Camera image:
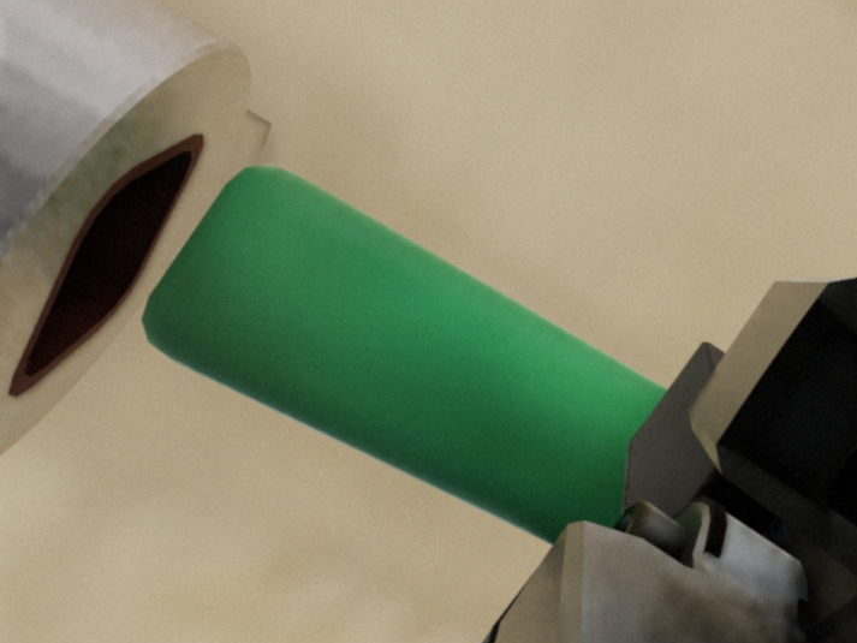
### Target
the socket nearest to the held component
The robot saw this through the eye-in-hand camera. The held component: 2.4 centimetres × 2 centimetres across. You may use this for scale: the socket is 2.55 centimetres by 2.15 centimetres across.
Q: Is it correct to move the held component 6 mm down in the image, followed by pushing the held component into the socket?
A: Not yet. Turn the held component 32 deg counterclockwise, as seen from its back end. Then make that move, and guide it straight in.
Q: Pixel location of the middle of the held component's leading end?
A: x=190, y=240
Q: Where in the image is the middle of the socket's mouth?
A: x=114, y=258
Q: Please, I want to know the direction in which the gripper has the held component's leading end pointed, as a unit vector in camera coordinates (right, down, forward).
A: [-0.82, -0.50, -0.28]
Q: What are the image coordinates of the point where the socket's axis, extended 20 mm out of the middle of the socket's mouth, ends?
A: x=285, y=345
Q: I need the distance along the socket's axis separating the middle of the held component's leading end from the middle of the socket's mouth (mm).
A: 5 mm
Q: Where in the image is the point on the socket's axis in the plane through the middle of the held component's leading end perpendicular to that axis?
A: x=162, y=283
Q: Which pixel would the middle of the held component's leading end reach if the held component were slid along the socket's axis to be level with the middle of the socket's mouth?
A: x=143, y=215
